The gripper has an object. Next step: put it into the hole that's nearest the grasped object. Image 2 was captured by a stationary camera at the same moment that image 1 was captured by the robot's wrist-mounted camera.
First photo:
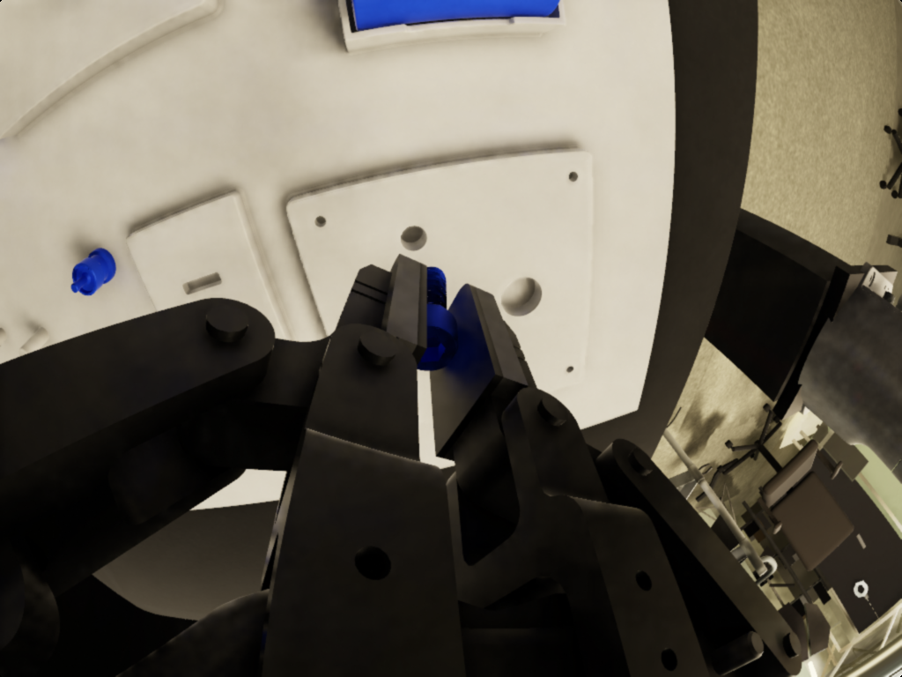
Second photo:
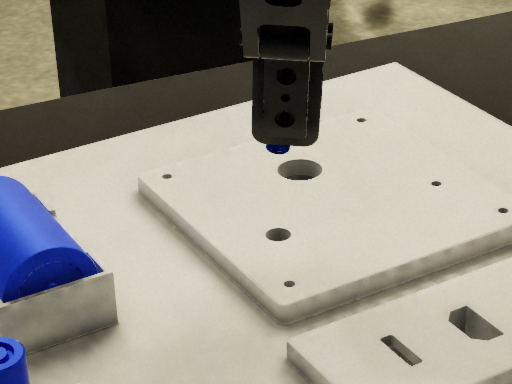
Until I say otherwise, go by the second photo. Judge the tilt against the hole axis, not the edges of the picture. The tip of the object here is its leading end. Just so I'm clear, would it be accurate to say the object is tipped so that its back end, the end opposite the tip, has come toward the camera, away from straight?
Yes

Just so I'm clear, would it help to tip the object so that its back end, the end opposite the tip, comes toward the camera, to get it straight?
No

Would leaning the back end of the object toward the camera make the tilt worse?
Yes

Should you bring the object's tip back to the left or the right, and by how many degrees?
The right, 9.8°

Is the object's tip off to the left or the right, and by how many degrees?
The left, 9.8°

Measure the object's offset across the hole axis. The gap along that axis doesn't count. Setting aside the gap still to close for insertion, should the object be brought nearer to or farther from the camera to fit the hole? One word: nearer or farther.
nearer
